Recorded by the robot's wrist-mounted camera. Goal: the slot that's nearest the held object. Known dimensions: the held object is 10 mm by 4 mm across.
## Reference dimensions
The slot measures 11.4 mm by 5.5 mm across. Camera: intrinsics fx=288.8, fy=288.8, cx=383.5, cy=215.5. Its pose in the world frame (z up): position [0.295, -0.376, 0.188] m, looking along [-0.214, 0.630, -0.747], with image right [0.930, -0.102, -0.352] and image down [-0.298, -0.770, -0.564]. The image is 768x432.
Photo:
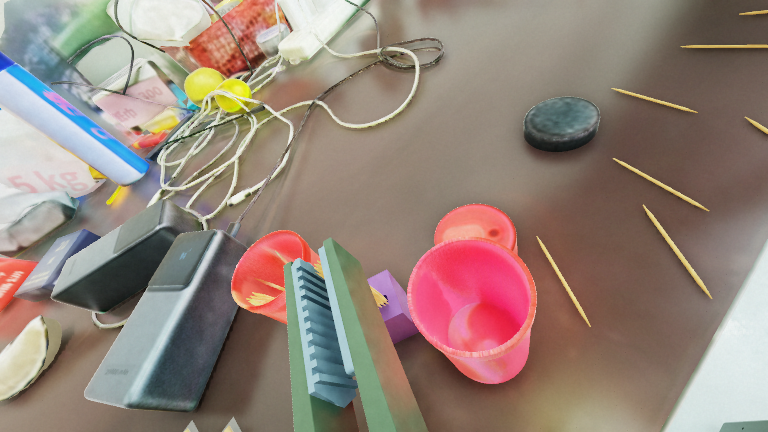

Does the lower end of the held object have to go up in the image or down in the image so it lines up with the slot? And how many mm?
up, 3.5 mm

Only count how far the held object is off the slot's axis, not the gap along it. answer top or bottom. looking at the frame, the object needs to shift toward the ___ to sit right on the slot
top

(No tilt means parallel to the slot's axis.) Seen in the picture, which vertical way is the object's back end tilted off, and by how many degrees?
Down, 2.5°

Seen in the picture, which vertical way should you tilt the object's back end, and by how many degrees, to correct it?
Up, 2.5°

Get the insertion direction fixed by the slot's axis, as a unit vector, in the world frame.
[0.00, 0.00, -1.00]

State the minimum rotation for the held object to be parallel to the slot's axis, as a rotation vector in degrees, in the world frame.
[-2, 4, 0]

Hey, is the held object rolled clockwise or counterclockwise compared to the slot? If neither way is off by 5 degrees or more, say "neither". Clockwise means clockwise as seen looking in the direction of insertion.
neither

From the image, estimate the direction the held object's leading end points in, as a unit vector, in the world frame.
[0.06, 0.04, -1.00]

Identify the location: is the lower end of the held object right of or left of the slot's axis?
right

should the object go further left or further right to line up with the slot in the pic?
further left

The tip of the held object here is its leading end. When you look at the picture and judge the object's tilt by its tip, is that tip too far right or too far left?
The tip is too far right.

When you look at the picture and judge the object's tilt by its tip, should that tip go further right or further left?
The tip should go further left.

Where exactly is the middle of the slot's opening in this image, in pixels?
(378, 302)

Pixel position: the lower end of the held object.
(381, 306)

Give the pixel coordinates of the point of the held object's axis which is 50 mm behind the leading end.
(332, 272)

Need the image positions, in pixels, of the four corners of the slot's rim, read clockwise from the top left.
(368, 302), (386, 294), (389, 302), (371, 311)

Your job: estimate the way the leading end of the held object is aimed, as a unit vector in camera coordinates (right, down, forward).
[0.41, 0.52, 0.75]

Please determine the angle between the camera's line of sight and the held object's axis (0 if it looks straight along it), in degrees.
29.5 degrees

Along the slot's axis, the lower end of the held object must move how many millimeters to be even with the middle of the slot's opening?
3.4 mm

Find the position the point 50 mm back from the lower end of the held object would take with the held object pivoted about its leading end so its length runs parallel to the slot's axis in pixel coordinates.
(339, 266)

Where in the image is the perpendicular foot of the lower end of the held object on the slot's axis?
(376, 300)

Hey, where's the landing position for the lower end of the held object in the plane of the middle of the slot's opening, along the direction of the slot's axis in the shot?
(384, 308)
